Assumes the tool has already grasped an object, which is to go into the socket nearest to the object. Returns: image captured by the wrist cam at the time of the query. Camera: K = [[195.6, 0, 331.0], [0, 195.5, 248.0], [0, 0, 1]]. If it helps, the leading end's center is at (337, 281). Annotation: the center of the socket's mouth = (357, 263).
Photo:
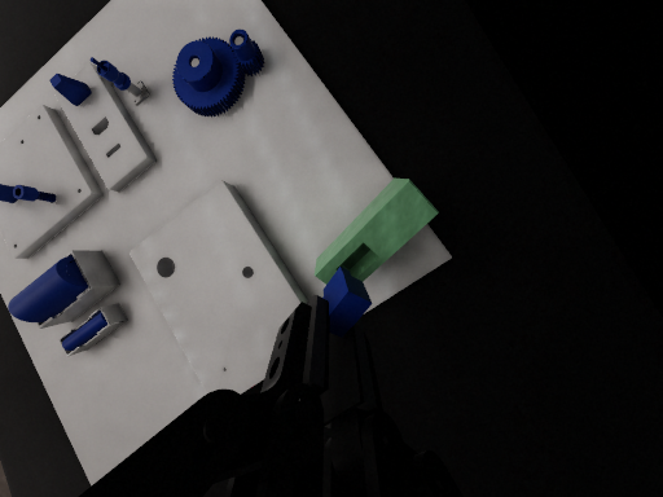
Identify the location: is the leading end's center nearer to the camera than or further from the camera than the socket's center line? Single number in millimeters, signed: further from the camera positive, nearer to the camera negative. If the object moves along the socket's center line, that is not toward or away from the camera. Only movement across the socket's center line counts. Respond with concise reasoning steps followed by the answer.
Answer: Leading end at (337, 281), socket at (357, 263)
Gap along the axis ≈ 9.8 mm
Pushed straight in, it lands at (336, 272)
Its miss has a component of 5.1 px further from the camera
Scale that way ≈ 1.56 px/mm
Offset = 5.1 / 1.56 = 3.3 mm
=> 3.3

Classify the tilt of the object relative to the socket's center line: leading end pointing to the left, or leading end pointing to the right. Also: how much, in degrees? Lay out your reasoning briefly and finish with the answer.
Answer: Leading end at (337, 281)
20 mm back along its center line: (343, 306)
If it were straight, that would be at (339, 305)
The difference has a component of 3.1 px to the right
At about 2.29 px/mm, that's 3.1 / 2.29 = 1.4 mm
Its rear end leans asin(1.4 / 20) = 4° that way, so its leading end points to the left
=> Left, 4°

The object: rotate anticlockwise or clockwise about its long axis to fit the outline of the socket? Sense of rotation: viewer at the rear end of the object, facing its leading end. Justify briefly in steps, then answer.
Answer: Across its leading end, its midline runs from (329, 292) to (346, 269)
Matched to the socket, that would run from (327, 291) to (348, 270)
So it's rolled about 9° anticlockwise
=> Clockwise

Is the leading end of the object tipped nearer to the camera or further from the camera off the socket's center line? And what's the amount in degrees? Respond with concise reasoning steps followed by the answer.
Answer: If it were straight, the object would be seen about 31° from end-on
It's seen about 33° from end-on
Its rear end leans 33 - 31 = 2° further from the camera, so its leading end points nearer to the camera
=> Nearer, 2°

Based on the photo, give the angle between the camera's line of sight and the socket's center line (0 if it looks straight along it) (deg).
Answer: 27°

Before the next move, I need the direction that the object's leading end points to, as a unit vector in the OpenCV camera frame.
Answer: [-0.09, -0.38, 0.92]

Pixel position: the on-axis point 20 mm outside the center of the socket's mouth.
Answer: (363, 281)

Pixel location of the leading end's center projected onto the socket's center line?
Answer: (360, 271)
